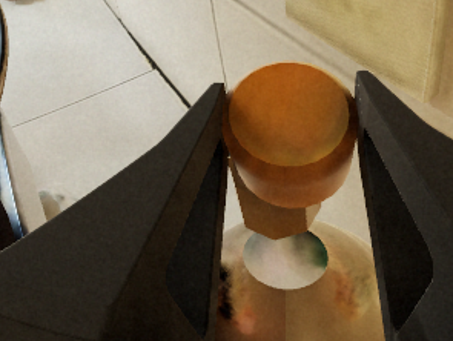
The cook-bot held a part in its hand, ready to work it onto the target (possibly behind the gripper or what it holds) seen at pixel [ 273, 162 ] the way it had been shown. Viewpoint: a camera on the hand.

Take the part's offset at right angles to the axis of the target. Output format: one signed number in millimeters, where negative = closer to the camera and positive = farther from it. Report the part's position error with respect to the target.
-3.1
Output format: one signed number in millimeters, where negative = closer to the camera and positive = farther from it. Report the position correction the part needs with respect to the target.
3.1
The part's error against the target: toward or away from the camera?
Toward
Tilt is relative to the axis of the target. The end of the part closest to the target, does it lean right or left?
It leans left.
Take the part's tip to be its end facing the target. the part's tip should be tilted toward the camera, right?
yes
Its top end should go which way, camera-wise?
Away from the camera.
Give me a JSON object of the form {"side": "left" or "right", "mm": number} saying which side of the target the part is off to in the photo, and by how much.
{"side": "right", "mm": 6.2}
